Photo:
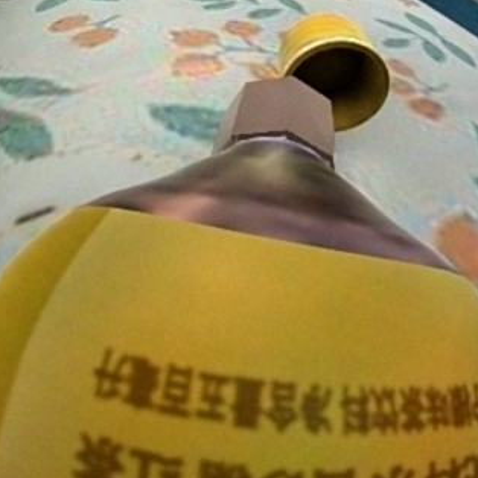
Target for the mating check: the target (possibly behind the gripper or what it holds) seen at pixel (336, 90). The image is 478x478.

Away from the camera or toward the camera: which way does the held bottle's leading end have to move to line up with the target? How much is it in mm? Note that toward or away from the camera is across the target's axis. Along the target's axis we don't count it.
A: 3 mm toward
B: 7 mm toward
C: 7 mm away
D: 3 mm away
C
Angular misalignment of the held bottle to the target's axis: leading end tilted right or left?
Right
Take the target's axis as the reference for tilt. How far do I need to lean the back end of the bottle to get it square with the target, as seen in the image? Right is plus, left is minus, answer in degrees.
8°
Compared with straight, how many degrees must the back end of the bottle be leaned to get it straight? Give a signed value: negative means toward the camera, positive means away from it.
+4°
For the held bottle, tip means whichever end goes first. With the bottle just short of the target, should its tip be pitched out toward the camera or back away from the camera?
Out toward the camera
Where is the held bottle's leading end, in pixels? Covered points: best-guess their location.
[280, 123]
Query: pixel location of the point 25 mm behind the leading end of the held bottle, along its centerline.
[269, 205]
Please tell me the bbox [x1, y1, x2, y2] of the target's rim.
[287, 47, 383, 127]
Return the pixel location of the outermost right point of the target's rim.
[384, 81]
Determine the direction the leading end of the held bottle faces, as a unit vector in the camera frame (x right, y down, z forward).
[0.12, -0.75, 0.65]
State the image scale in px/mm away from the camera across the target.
2.8
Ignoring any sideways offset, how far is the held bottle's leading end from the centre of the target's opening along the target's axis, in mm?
18 mm
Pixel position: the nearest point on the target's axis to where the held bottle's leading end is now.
[349, 131]
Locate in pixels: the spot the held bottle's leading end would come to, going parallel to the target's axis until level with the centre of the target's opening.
[275, 82]
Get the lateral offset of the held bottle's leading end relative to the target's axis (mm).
18
